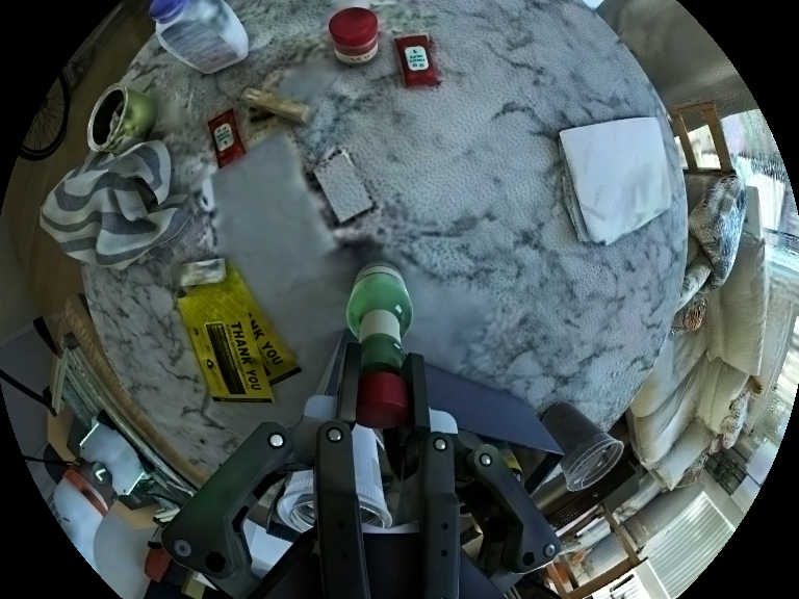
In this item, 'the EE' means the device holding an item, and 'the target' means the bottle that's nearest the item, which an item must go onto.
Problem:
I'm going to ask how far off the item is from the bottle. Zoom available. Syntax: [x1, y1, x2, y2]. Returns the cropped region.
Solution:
[330, 340, 440, 450]
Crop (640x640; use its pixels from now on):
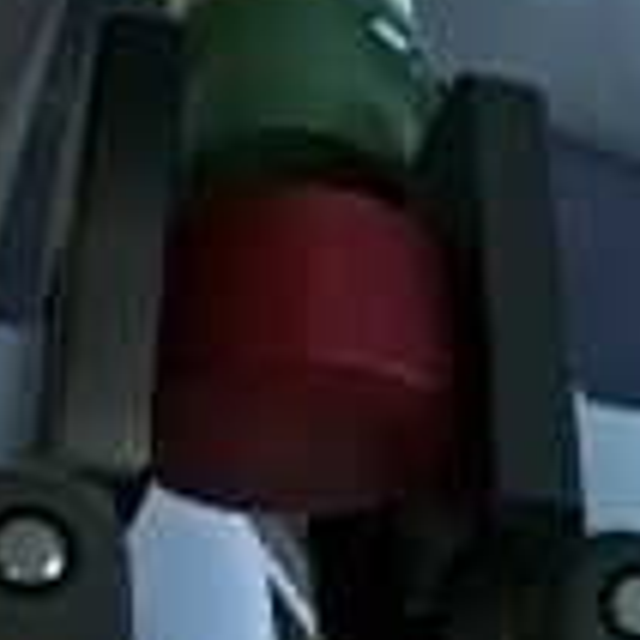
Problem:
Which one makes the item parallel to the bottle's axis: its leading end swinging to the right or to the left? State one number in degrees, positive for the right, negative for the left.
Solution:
0
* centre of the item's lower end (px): (288, 277)
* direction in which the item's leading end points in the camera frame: [-0.05, -0.60, 0.80]
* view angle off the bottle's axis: 34°
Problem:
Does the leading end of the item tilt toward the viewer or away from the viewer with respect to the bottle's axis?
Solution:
toward
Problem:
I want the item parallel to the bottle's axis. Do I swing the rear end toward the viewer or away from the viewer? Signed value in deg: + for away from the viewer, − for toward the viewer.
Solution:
-19
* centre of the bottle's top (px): (290, 223)
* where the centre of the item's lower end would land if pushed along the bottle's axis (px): (287, 227)
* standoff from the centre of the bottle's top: 7 mm
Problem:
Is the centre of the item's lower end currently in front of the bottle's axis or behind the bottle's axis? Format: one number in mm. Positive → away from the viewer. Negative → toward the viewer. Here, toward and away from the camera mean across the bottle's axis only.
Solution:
0
